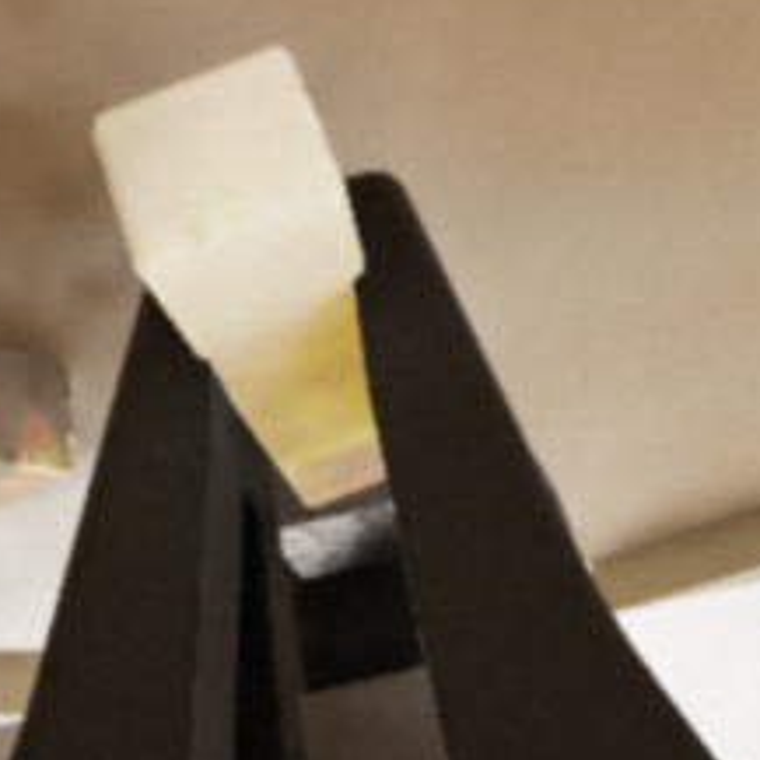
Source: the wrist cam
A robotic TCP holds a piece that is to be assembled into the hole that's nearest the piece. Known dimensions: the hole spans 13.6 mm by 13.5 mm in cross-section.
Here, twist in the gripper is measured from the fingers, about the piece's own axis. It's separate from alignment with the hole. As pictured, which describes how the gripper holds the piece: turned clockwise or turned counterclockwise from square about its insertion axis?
It's held turned counterclockwise from square.

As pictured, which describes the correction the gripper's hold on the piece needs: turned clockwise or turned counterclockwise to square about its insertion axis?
It needs to be turned clockwise.

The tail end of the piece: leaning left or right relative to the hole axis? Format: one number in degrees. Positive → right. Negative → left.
-1

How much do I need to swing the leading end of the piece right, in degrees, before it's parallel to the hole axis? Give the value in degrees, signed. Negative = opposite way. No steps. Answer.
-1

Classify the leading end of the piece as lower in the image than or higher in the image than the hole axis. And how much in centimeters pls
higher, 0.9 cm

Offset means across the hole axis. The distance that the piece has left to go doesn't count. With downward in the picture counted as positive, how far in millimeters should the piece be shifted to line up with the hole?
+9 mm

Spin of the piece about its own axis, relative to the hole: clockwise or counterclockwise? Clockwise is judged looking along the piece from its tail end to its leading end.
counterclockwise

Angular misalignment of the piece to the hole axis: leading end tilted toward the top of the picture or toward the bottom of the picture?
down

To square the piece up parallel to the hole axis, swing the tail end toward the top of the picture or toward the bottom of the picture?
down

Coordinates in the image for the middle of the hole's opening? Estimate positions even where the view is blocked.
x=339, y=598

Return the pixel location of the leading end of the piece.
x=343, y=431

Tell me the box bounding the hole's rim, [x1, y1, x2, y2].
[251, 501, 431, 701]

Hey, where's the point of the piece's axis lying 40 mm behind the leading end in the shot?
x=244, y=205

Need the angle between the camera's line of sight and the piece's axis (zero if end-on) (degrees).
19°

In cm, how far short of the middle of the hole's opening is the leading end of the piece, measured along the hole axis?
Hard to tell when looking along the axis: roughly 1.1 to 2.6 cm. A look from the side would settle it.

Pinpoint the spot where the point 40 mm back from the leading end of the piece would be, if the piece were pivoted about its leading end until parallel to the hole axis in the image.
x=256, y=242

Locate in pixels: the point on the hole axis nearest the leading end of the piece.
x=304, y=552

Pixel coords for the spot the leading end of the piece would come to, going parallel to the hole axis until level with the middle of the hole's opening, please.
x=371, y=492
